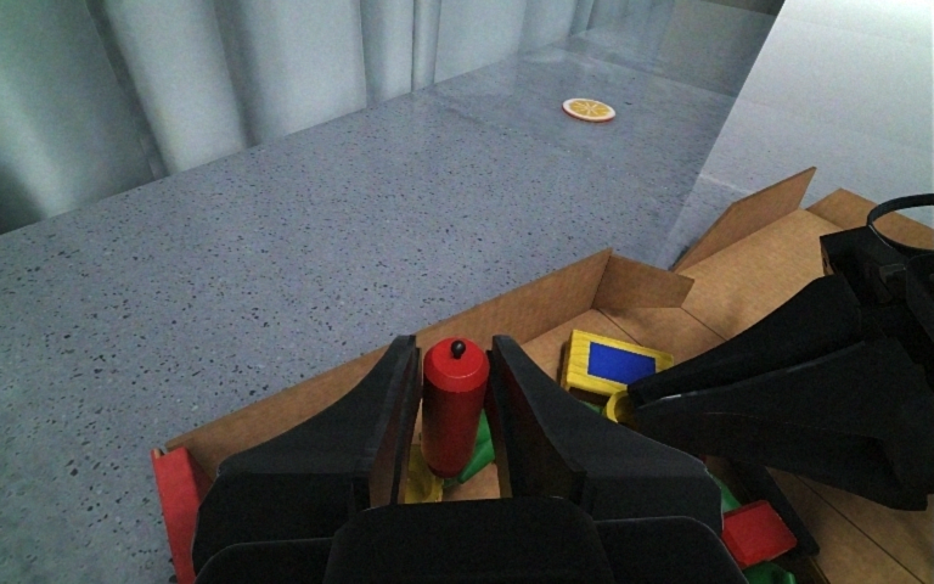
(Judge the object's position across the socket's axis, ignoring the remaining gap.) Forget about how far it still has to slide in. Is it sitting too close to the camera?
No

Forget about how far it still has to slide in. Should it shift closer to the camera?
Yes

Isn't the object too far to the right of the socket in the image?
Yes

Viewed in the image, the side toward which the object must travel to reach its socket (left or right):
Left

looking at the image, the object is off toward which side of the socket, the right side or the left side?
the right side
